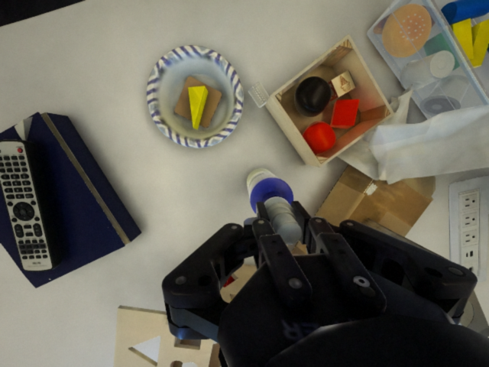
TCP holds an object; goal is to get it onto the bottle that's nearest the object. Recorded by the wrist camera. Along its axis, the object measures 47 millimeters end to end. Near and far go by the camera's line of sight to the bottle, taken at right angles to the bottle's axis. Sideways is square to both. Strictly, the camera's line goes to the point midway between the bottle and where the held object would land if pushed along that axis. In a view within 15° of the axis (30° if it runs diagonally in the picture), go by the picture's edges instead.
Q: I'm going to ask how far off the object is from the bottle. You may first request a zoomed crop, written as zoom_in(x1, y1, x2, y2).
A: zoom_in(240, 140, 340, 240)
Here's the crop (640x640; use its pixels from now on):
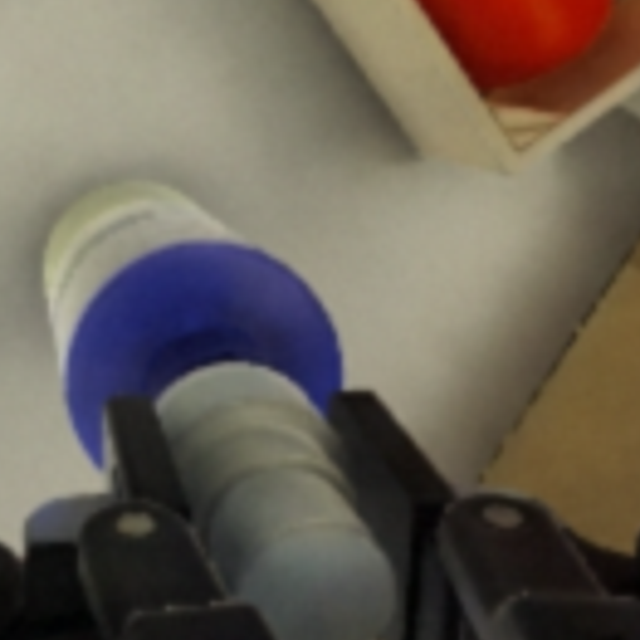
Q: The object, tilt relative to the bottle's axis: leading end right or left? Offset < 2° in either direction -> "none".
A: none
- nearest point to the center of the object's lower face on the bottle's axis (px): (249, 453)
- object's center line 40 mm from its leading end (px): (296, 566)
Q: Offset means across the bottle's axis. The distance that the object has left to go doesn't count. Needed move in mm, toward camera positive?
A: -1.5 mm
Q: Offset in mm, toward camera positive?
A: 1.5 mm
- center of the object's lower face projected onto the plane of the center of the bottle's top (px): (205, 409)
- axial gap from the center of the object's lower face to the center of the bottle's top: 21.9 mm
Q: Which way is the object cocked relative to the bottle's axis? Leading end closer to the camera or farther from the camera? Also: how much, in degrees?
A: 0°
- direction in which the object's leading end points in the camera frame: [-0.02, -0.18, 0.98]
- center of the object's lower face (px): (230, 452)
